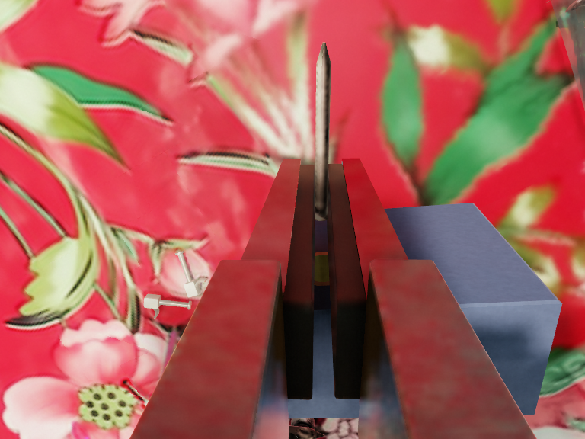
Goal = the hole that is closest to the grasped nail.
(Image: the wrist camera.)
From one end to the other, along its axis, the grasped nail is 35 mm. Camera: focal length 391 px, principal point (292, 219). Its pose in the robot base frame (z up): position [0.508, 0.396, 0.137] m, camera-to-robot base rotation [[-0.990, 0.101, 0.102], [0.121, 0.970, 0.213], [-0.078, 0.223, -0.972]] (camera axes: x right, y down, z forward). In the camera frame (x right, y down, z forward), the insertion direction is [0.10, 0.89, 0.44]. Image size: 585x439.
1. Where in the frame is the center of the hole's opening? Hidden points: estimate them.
(325, 267)
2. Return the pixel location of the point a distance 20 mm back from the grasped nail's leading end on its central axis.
(322, 126)
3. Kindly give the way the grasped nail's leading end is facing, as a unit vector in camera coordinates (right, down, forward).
[0.02, 0.84, 0.54]
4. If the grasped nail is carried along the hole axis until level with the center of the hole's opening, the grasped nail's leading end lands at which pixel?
(323, 247)
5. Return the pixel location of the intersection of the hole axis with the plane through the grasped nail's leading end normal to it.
(323, 234)
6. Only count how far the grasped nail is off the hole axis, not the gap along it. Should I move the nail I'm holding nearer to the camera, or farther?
I should move it nearer.
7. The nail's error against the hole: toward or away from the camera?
Away
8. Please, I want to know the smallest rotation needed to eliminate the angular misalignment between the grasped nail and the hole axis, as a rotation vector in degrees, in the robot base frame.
[6, 1, 5]
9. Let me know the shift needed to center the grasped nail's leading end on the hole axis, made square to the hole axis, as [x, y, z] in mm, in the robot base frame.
[-0.3, 1.9, 8.0]
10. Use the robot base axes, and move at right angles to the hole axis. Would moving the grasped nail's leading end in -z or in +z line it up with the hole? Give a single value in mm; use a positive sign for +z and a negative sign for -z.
8.0
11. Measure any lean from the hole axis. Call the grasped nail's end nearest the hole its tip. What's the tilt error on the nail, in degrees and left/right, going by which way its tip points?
5° left
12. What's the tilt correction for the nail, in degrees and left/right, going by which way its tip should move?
5° right
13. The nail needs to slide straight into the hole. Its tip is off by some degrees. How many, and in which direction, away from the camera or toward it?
6 degrees, away from the camera.
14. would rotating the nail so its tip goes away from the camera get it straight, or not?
no
